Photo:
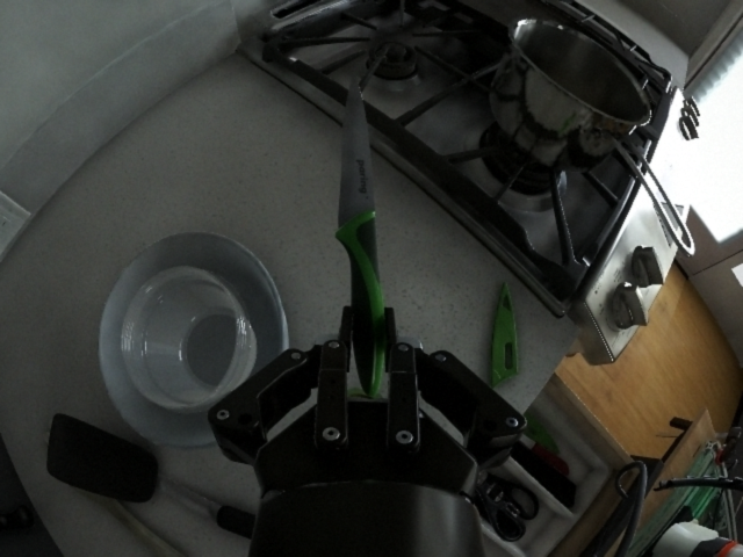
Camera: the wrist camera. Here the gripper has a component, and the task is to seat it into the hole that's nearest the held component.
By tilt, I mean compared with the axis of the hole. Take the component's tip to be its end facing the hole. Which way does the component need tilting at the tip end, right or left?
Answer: Left
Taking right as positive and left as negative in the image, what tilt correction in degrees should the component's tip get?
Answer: -14.5°
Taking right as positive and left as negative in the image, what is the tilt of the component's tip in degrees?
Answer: 14.5°
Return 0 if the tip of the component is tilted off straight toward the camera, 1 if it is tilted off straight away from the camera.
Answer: 1
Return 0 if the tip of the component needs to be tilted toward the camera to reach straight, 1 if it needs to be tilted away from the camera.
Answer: 0
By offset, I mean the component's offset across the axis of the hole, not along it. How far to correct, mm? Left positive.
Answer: 4 mm
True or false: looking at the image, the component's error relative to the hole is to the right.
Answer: True
